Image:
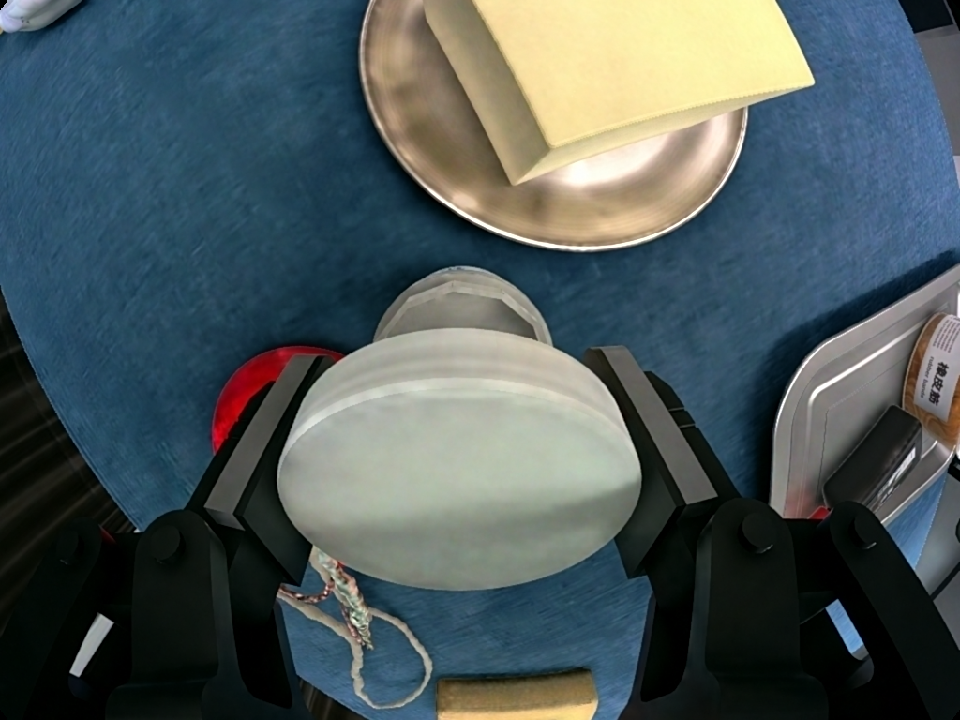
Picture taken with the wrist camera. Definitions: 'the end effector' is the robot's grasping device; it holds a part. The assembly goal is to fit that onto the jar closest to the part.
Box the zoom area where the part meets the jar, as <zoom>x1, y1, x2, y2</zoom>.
<zoom>160, 170, 700, 710</zoom>
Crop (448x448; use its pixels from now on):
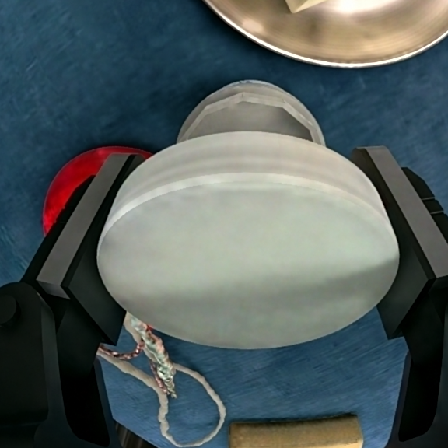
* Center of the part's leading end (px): x=248, y=247
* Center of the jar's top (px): x=250, y=174
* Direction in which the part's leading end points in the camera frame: [-0.04, -0.60, 0.80]
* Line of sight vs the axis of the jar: 21 degrees
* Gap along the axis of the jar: 38.4 mm
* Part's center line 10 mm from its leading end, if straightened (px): x=247, y=279
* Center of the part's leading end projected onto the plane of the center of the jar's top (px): x=249, y=175

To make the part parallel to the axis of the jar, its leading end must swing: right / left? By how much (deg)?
Right, 1 degree

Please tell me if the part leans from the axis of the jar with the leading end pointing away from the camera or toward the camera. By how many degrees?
Toward, 19 degrees
